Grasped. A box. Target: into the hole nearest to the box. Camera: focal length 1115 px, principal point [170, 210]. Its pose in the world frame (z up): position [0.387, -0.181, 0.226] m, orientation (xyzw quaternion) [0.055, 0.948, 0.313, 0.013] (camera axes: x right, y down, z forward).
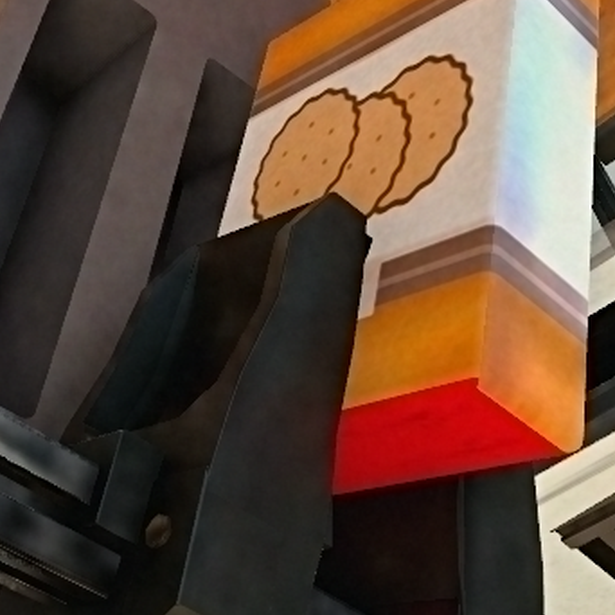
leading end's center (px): [260, 252]
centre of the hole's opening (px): [208, 259]
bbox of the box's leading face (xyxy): [153, 39, 339, 513]
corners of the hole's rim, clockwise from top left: [207, 54], [288, 113], [209, 516], [99, 458]
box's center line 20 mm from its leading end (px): [366, 208]
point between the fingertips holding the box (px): [351, 298]
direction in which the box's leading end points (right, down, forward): [-0.63, 0.31, 0.71]
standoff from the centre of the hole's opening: 8.1 mm
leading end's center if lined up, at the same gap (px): [244, 239]
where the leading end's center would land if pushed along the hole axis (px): [224, 271]

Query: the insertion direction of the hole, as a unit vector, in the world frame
[0.68, 0.65, -0.34]

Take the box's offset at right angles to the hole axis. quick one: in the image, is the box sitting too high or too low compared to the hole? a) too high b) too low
b

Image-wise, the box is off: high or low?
Low

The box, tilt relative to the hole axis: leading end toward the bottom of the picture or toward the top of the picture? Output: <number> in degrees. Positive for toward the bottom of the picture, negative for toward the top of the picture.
-4

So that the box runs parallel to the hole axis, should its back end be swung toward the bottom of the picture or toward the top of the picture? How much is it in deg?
up, 4 degrees

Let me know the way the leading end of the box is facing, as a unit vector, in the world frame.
[0.70, 0.60, -0.39]

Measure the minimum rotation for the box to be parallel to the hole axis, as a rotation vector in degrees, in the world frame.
[3, -2, 3]

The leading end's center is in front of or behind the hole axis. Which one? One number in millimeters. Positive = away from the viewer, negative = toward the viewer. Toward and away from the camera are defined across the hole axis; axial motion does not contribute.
+1.7

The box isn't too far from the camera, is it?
Yes, it is.
